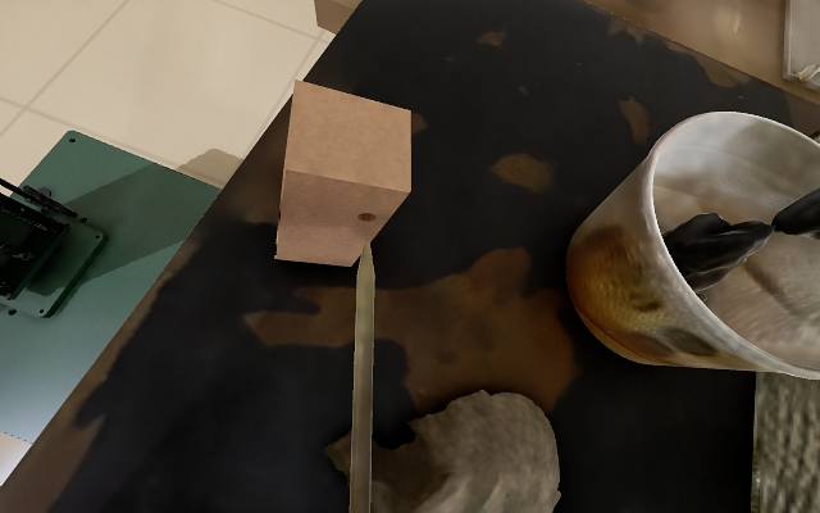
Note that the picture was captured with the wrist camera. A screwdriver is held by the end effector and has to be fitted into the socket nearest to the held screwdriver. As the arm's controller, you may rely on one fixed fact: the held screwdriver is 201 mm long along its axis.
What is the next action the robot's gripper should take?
Shift the screwdriver 4.6 mm further from the camera. Then guide it straight in.
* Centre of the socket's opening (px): (367, 217)
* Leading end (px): (366, 242)
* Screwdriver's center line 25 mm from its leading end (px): (365, 312)
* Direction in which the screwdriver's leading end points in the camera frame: [-0.02, -0.96, 0.28]
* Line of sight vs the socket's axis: 65 degrees
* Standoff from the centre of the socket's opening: 11.8 mm
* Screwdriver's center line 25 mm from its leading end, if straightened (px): (364, 312)
